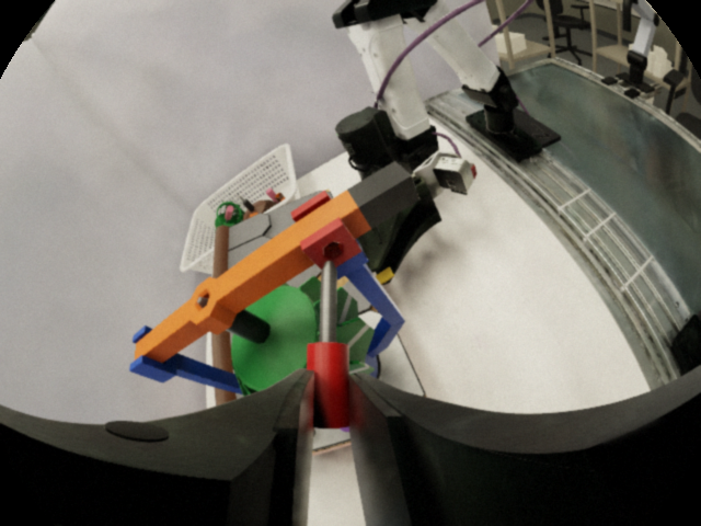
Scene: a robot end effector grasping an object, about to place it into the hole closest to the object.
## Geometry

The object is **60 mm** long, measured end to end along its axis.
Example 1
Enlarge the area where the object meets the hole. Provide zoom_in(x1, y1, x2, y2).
zoom_in(260, 230, 370, 340)
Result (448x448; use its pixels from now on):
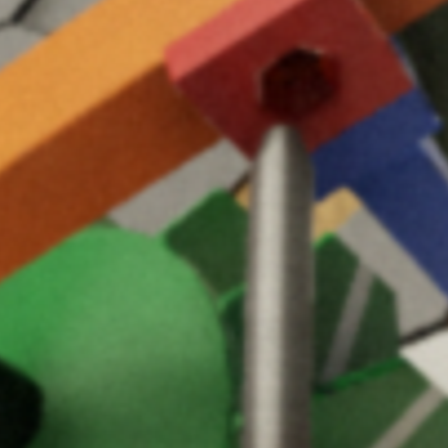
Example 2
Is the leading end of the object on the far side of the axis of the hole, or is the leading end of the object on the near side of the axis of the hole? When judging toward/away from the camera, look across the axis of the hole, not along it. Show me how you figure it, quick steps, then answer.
Leading end at x=283, y=131, hole at x=298, y=85
Gap along the axis ≈ 2.6 mm
Pushed straight in, it lands at x=275, y=112
Its miss has a component of 16.7 px to the far side
Scale that way ≈ 7.21 px/mm
Offset = 16.7 / 7.21 = 2.3 mm
So: far side
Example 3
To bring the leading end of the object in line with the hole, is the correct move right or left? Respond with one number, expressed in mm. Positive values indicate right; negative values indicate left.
3.0
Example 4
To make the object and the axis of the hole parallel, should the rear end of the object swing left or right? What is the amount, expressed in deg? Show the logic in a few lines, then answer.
Leading end at x=283, y=131
20 mm back along its center line: x=278, y=336
If it were straight, that would be at x=349, y=297
The difference has a component of 83.1 px left
At about 11.57 px/mm, that's 83.1 / 11.57 = 7.2 mm
Its rear end leans asin(7.2 / 20) = 21° that way, so its leading end points right
So: 21° right
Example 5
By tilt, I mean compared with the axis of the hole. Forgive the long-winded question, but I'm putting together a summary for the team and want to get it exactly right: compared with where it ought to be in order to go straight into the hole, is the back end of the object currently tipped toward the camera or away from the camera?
Away
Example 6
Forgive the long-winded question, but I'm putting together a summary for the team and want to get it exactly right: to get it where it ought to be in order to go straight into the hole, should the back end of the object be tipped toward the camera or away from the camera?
Toward
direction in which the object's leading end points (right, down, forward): [-0.01, -0.90, 0.44]
